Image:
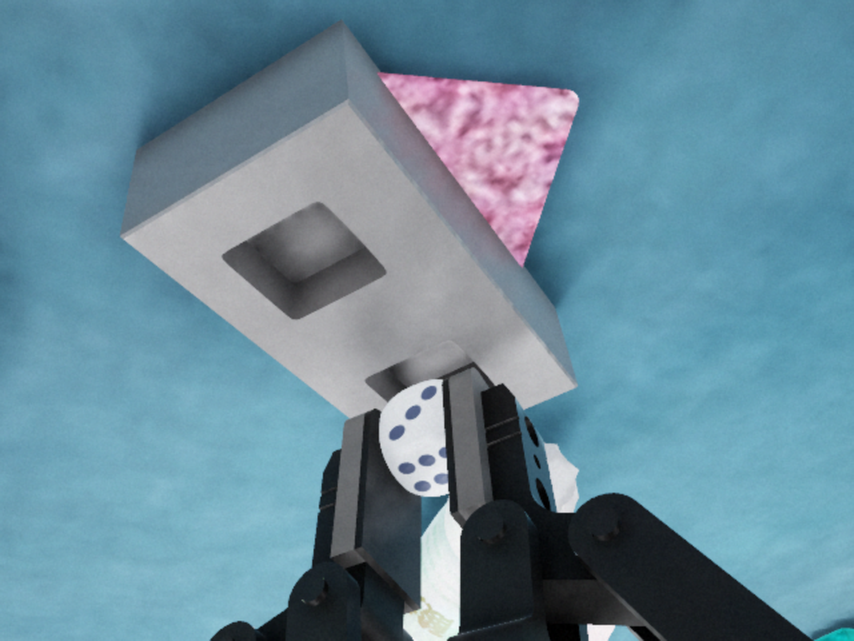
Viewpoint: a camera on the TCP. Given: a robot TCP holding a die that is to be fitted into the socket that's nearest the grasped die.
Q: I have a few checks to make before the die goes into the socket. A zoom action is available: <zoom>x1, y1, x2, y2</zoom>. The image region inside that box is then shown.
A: <zoom>340, 270, 570, 500</zoom>
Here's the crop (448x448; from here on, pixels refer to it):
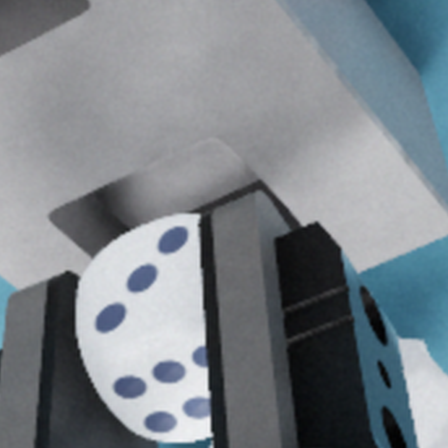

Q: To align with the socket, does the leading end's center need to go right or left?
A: Right
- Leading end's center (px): (178, 270)
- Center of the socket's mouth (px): (179, 223)
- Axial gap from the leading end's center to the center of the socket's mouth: 9 mm

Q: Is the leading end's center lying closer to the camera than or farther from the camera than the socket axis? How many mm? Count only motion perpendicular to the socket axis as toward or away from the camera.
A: 3 mm closer
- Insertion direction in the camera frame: [-0.11, -0.74, 0.66]
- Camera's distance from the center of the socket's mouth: 19.2 cm
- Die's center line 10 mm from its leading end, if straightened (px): (189, 344)

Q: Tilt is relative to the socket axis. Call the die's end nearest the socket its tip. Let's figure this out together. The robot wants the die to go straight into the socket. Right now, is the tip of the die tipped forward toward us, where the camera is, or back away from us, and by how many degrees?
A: Back away from us, 10 degrees.

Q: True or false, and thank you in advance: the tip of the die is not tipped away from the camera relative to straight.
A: False
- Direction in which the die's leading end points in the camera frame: [-0.04, -0.62, 0.79]
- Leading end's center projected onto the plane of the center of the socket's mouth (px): (169, 210)
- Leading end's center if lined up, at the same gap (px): (188, 283)

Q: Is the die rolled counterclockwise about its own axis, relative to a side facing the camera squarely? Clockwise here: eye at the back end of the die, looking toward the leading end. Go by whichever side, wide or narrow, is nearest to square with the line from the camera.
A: Yes

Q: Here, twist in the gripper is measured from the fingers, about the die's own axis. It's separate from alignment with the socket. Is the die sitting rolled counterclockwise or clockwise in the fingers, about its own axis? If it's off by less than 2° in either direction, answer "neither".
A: neither
